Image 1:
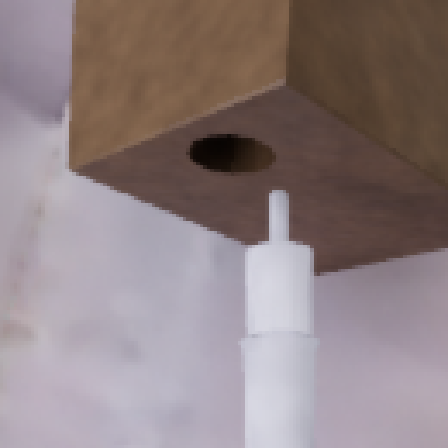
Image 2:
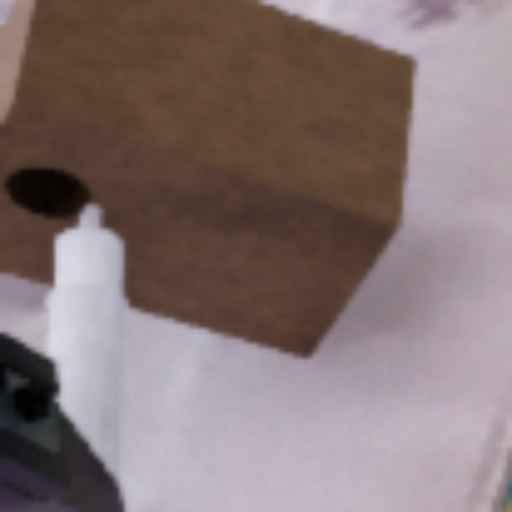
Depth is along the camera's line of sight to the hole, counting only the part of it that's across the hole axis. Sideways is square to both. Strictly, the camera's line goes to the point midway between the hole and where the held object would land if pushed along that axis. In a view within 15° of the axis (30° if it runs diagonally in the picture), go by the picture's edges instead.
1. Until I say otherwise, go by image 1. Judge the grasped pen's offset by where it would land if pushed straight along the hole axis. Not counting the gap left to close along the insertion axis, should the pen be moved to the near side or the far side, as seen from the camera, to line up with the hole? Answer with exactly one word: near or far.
near
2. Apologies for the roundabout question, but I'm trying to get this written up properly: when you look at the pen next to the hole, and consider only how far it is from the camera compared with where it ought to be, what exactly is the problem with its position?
It's too far from the camera
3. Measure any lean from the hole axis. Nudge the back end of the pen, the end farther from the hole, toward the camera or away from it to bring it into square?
Toward the camera
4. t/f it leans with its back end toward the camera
false
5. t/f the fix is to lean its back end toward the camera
true
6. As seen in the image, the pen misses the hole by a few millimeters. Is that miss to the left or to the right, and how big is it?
To the right, 7 mm
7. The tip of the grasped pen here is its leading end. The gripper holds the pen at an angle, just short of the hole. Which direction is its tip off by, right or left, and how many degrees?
Left, 3.5 degrees
